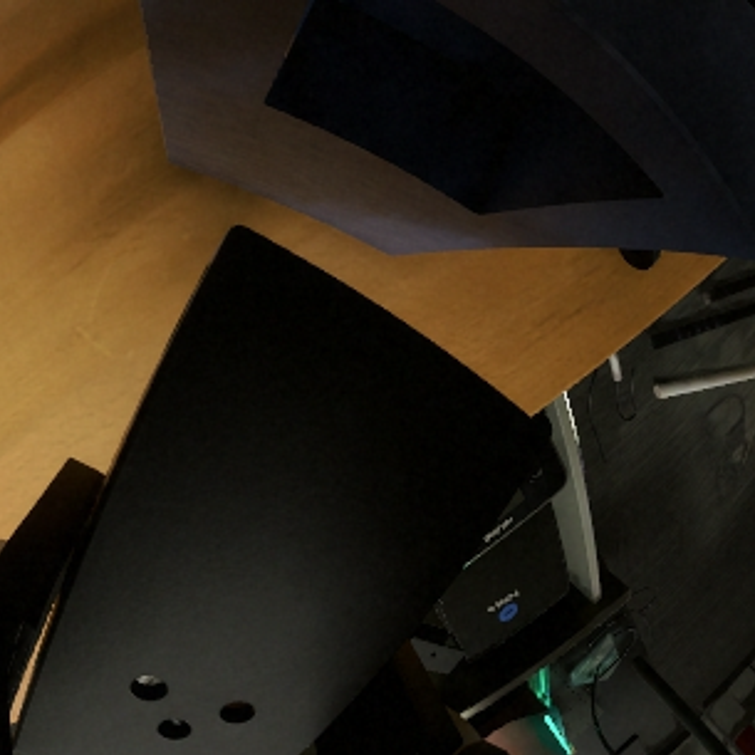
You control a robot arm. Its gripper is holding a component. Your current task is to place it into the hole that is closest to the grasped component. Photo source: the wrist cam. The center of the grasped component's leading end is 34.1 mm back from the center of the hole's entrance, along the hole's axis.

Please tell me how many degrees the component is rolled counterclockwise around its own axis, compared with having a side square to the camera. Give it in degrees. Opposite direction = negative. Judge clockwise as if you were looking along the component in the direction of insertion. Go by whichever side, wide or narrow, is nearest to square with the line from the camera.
-19
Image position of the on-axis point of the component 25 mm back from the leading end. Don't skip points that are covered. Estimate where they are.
[276, 461]
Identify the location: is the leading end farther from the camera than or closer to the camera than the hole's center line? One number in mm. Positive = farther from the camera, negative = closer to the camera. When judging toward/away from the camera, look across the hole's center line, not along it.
-1
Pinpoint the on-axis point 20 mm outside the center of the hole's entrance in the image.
[396, 230]
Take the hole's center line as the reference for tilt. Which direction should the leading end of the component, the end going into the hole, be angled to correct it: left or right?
left
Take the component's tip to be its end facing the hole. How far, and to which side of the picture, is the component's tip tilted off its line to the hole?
7° to the right
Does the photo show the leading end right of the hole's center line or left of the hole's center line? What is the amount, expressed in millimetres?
0 mm
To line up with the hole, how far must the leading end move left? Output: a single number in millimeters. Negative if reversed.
0
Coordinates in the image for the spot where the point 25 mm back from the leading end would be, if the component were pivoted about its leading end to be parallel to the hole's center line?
[294, 470]
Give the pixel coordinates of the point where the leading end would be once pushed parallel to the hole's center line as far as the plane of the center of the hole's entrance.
[439, 121]
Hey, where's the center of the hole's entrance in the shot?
[438, 123]
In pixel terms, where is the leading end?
[361, 316]
